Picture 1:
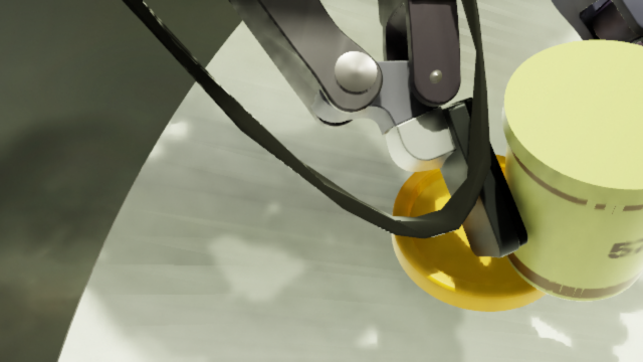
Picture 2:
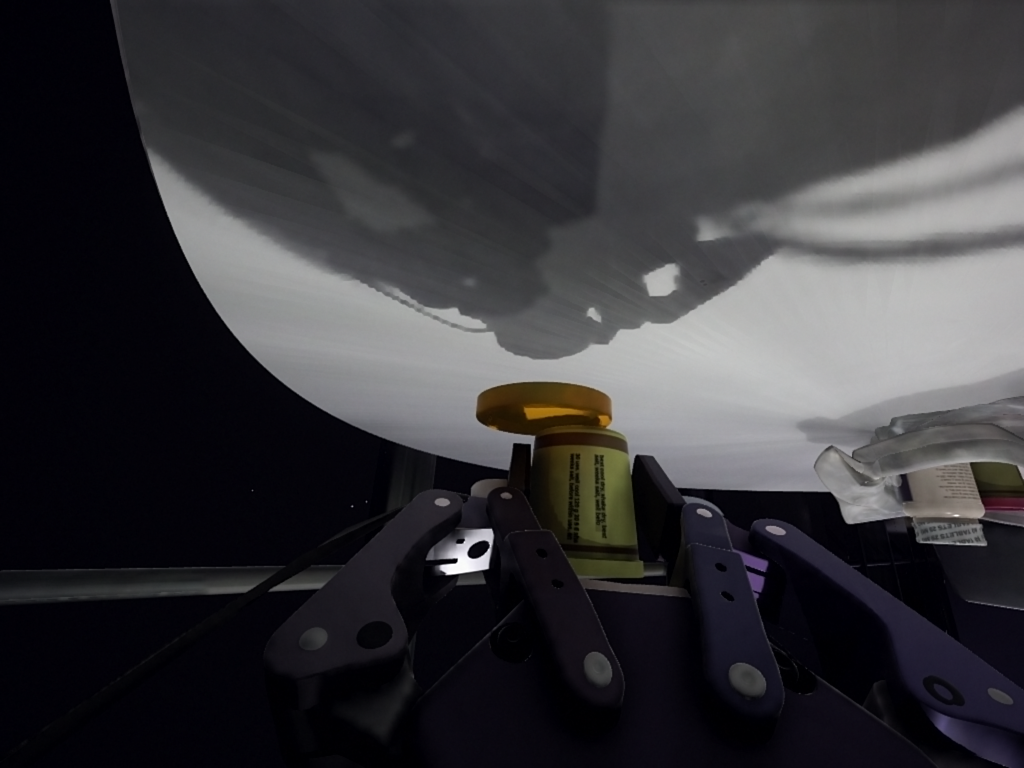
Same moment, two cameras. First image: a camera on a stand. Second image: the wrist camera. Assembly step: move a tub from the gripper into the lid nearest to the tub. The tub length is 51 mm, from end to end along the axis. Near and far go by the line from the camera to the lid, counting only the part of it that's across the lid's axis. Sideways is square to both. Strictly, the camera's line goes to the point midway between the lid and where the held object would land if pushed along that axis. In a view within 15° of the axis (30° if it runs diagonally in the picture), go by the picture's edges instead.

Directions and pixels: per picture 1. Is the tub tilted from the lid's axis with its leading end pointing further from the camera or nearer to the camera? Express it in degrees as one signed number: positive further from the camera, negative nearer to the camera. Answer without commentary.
-1

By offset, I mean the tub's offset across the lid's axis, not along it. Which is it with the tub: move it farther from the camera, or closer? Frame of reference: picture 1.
Move it farther from the camera, 1.0 mm.

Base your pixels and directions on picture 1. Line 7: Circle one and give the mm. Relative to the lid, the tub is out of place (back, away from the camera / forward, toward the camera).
Forward, toward the camera, 1.0 mm

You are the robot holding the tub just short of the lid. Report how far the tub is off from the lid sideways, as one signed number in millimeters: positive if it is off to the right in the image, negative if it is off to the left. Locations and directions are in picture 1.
+24.3 mm

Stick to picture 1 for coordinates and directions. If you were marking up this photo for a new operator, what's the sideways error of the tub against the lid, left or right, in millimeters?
Right, 24.3 mm
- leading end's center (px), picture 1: (571,243)
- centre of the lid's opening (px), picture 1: (482,218)
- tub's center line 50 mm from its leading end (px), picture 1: (611,109)
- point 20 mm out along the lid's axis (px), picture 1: (491,172)
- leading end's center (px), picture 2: (580,436)
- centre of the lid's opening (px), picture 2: (543,422)
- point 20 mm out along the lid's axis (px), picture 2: (541,476)
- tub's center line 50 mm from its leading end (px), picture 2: (579,568)
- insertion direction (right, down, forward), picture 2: [0.05, -0.94, 0.33]
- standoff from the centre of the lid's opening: 0.8 mm
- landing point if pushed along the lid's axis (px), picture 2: (580,434)
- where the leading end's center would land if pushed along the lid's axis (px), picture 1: (571,245)

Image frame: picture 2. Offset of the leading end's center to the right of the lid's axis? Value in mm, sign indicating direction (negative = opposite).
14.6

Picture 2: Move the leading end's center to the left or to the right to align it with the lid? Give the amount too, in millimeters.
left, 14.6 mm
